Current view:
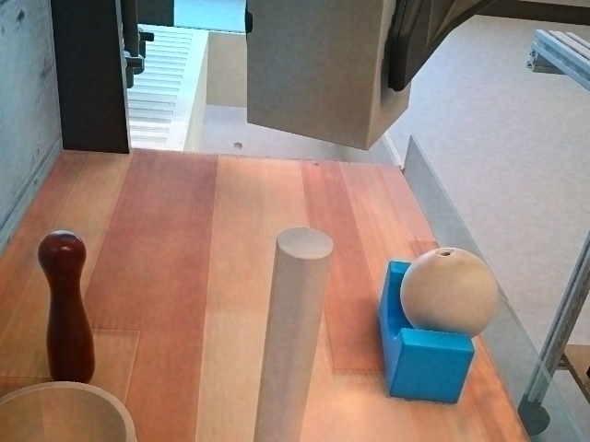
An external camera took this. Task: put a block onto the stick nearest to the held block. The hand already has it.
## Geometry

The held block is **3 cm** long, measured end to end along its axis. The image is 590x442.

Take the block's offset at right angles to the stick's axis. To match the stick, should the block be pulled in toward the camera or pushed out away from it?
Pushed out
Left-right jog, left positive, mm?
2 mm
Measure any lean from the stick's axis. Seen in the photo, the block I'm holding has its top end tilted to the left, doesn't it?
Yes
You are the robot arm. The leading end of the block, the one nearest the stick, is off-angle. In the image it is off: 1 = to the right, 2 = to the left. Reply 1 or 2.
1
